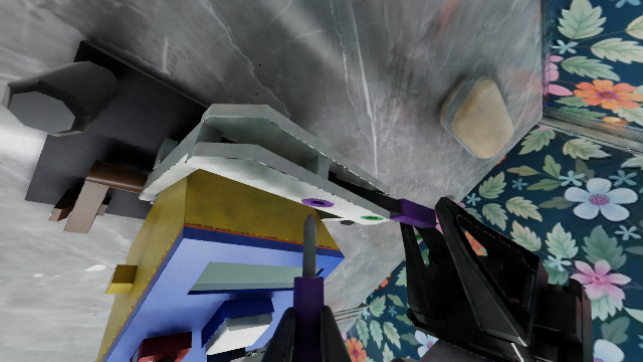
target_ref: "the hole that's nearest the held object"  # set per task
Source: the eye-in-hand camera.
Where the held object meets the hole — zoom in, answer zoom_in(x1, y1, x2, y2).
zoom_in(270, 180, 380, 290)
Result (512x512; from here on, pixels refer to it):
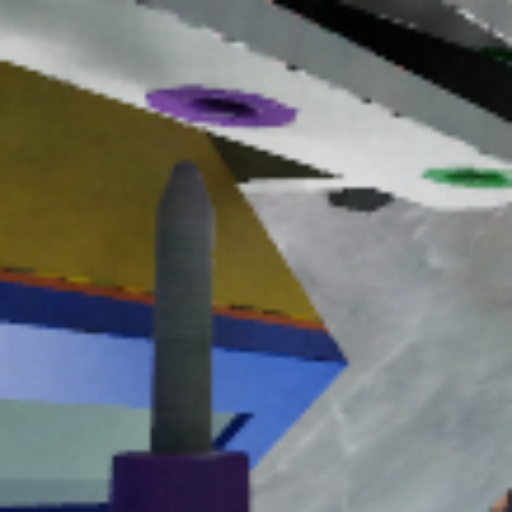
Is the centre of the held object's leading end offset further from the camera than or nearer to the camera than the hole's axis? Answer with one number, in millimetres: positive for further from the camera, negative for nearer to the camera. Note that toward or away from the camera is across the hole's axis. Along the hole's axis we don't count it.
-3
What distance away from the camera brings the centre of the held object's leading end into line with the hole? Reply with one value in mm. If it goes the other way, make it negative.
+3
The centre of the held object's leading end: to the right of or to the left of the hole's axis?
Left
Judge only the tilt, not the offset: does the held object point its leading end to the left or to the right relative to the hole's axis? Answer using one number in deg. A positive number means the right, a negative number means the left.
-6.6
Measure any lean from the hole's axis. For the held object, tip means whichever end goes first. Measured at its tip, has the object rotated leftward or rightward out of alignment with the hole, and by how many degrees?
Leftward, 6.6°
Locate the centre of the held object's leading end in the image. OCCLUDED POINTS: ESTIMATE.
[185, 163]
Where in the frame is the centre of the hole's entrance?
[221, 108]
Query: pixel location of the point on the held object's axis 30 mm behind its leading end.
[181, 473]
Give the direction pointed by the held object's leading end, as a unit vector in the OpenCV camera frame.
[-0.01, -0.93, 0.37]
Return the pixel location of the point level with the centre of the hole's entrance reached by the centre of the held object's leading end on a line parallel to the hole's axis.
[193, 98]
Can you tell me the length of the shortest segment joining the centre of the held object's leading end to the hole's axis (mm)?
5 mm
